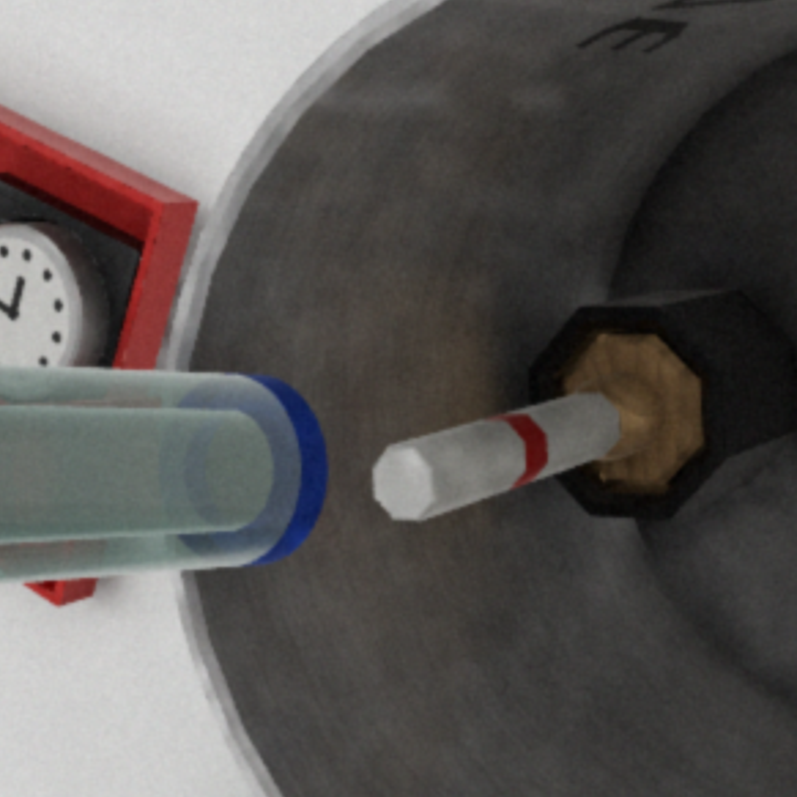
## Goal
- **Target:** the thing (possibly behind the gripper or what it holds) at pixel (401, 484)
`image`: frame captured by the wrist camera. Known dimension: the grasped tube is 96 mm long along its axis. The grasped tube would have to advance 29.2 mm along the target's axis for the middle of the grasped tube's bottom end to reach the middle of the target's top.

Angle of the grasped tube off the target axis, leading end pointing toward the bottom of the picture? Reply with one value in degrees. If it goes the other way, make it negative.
9
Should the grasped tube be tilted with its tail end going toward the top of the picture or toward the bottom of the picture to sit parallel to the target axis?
Down
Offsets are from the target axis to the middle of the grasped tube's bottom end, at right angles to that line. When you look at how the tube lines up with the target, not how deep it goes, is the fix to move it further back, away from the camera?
No
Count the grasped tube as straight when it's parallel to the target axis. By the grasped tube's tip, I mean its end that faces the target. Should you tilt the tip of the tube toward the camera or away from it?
away
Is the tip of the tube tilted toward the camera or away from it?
toward
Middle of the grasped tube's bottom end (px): (255, 469)
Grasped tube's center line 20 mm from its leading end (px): (159, 471)
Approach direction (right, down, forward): [0.53, -0.11, 0.84]
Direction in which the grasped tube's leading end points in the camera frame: [0.60, 0.04, 0.80]
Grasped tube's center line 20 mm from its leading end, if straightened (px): (168, 493)
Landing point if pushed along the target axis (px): (365, 440)
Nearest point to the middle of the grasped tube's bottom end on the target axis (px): (294, 518)
